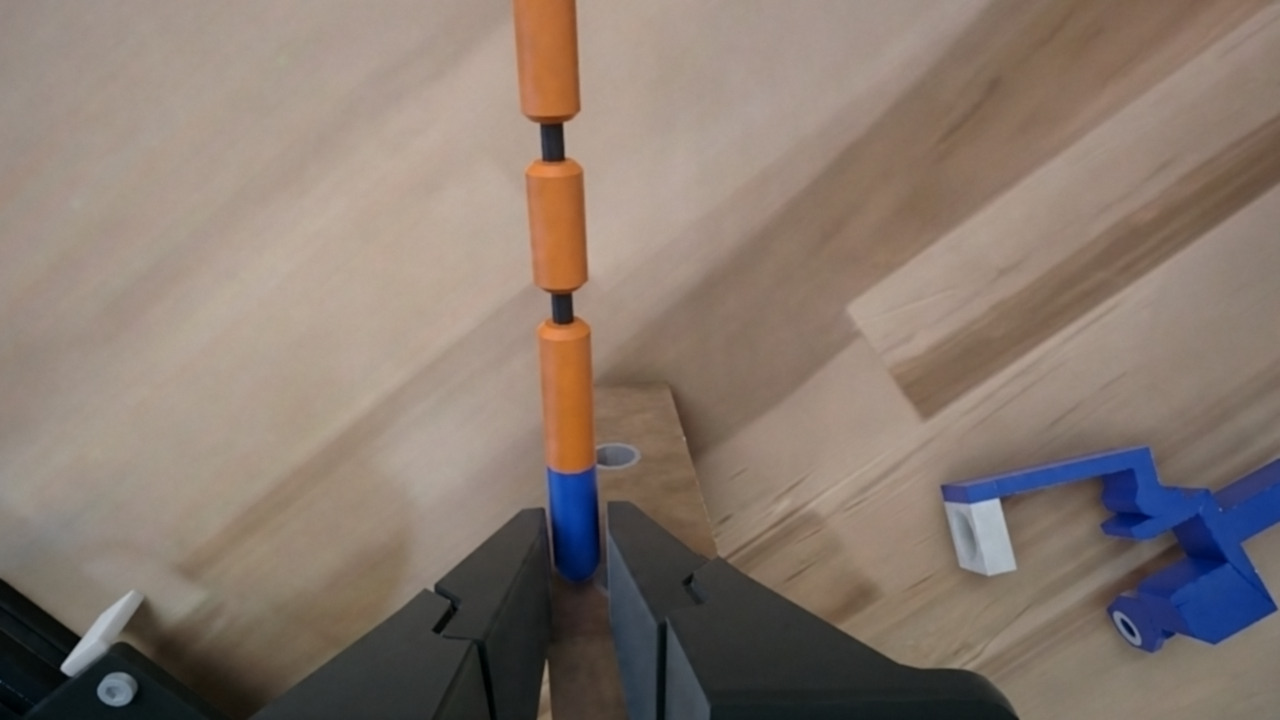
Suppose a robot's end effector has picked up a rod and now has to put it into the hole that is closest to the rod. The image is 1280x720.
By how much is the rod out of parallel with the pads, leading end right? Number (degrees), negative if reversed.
0
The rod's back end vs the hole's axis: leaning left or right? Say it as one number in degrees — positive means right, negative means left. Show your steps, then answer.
Leading end at (578, 577)
50 mm back along its center line: (562, 310)
If it were straight, that would be at (562, 302)
The difference has a component of 0.2 px right
At about 6.68 px/mm, that's 0.2 / 6.68 = 0.0 mm
Its back end leans asin(0.0 / 50) = 0° that way
Answer: 0
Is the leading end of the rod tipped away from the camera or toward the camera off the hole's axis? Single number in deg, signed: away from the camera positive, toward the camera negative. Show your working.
If it were straight, the rod would be seen about 54° from end-on
It's seen about 50° from end-on
Its back end leans 54 - 50 = 4° toward the camera, so its leading end points away from the camera
Answer: 4
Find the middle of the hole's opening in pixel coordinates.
(628, 578)
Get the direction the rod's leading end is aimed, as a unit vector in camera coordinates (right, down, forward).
[0.02, 0.90, 0.44]
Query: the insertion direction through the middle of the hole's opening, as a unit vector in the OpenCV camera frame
[0.02, 0.93, 0.37]
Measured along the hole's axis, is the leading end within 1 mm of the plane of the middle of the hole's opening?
yes
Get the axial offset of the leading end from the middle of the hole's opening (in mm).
0.8 mm
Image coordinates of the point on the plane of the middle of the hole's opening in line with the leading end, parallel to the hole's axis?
(578, 581)
